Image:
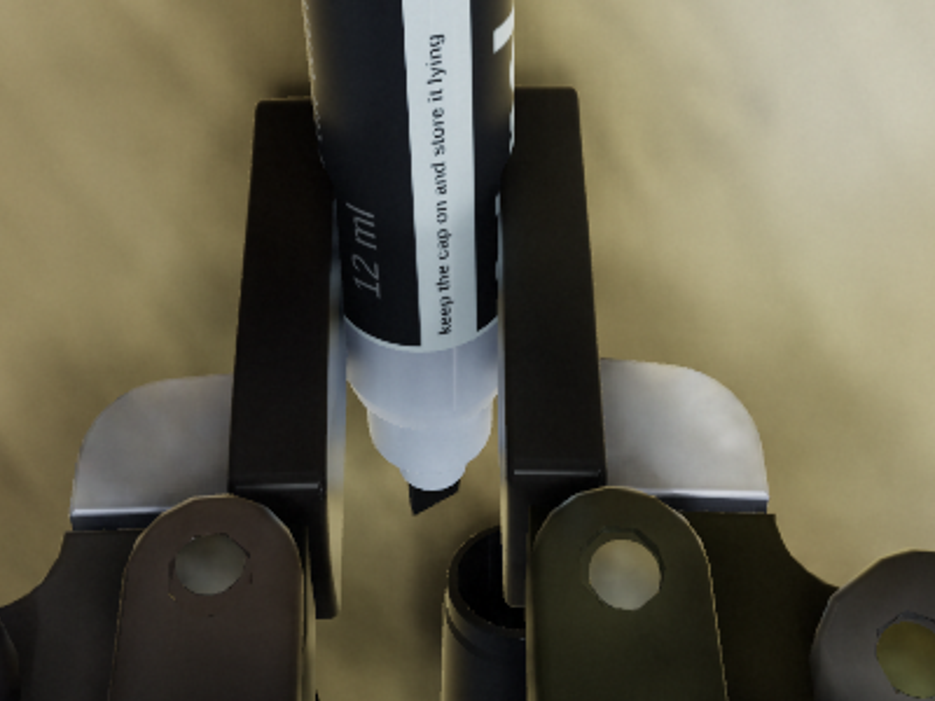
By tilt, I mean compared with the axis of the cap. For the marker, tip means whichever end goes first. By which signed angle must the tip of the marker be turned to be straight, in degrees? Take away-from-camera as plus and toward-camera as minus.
-11°
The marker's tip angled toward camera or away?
away
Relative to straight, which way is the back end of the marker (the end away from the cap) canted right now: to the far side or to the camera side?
Camera side
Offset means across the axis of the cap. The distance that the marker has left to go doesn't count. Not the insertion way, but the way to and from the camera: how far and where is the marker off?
5 mm too far from the camera
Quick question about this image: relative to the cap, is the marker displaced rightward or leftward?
It's displaced leftward.
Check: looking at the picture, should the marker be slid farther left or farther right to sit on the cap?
Farther right
